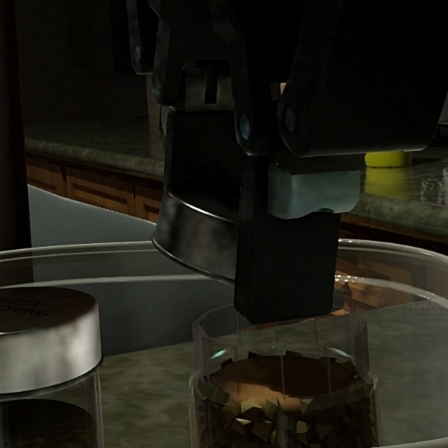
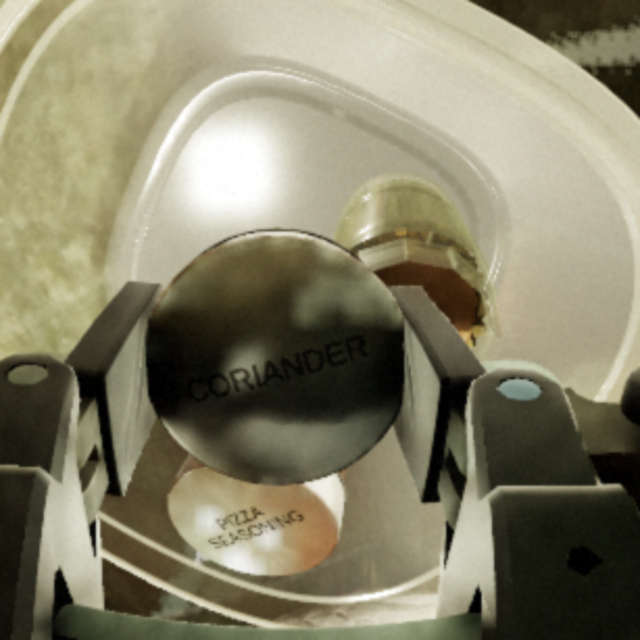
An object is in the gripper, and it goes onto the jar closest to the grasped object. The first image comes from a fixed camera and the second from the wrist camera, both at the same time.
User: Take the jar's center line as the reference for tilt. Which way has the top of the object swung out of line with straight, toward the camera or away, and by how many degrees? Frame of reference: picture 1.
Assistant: Toward the camera, 4°
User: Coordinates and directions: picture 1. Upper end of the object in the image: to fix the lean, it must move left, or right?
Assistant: left
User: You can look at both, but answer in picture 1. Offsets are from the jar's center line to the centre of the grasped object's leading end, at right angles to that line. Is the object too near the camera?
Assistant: No
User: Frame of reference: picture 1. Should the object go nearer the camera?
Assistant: Yes
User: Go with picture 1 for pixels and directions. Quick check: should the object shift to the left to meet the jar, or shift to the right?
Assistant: It should shift to the right.
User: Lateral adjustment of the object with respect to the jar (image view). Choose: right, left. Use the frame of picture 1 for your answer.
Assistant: Right
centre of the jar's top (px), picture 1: [277, 321]
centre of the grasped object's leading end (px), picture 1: [237, 260]
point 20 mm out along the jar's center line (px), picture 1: [271, 231]
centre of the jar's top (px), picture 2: [407, 344]
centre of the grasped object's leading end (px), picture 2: [277, 347]
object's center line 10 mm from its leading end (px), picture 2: [277, 362]
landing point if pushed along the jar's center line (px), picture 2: [285, 327]
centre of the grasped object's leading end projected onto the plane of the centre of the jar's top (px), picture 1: [240, 295]
